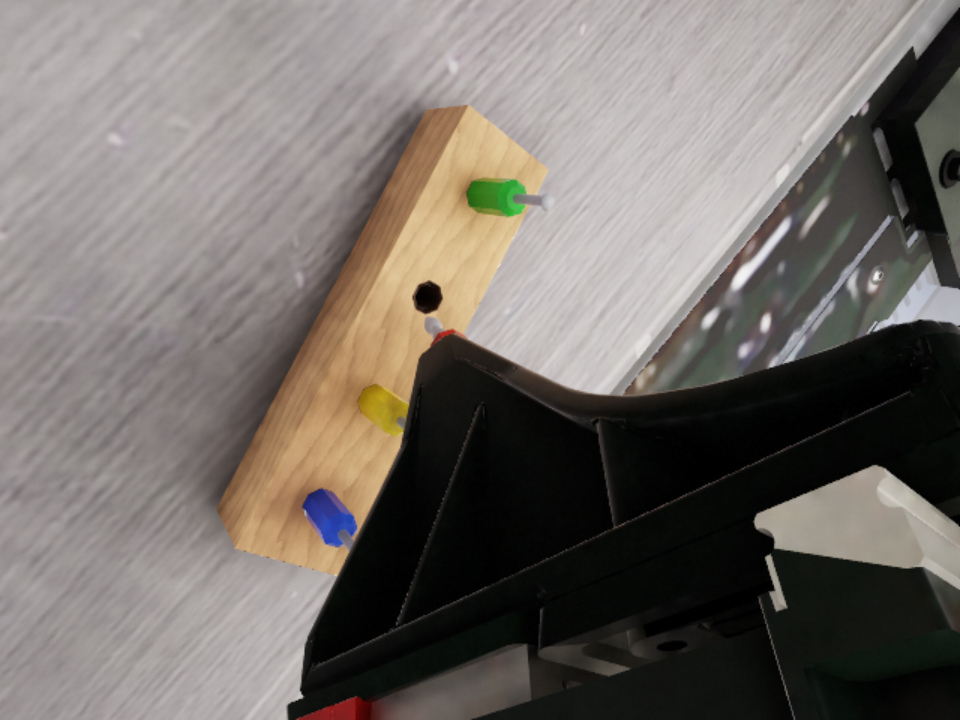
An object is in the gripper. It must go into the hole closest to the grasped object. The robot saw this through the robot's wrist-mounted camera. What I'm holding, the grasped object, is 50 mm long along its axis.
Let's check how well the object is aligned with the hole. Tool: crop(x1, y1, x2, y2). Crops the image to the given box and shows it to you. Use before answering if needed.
crop(330, 230, 480, 380)
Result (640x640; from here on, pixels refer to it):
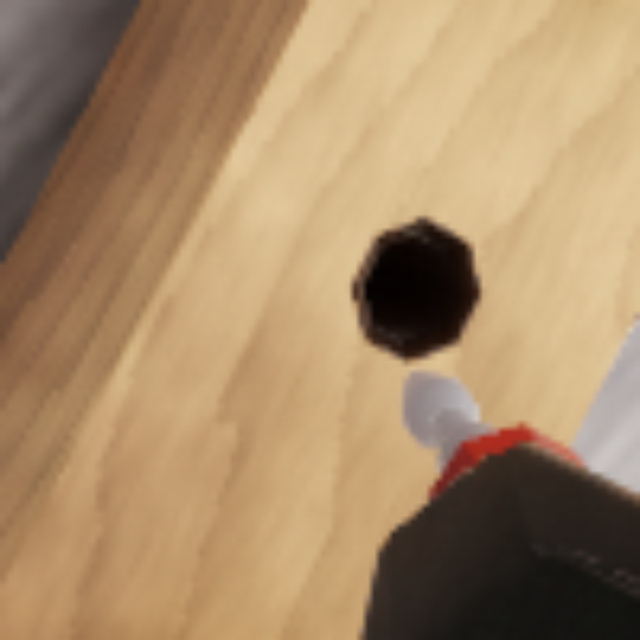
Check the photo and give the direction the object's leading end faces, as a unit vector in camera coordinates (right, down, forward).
[-0.36, -0.44, 0.82]
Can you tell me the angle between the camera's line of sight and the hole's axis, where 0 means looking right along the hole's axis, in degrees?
28°
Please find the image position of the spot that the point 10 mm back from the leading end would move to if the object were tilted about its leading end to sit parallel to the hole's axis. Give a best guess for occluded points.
[491, 414]
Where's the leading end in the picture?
[415, 381]
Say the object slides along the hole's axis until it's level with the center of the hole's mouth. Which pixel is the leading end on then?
[359, 357]
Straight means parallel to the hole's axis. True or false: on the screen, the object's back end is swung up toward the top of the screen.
False
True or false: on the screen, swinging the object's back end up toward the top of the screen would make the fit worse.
False
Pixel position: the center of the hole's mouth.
[416, 290]
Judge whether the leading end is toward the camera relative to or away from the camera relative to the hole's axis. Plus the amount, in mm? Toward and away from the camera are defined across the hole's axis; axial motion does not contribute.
toward, 2.1 mm
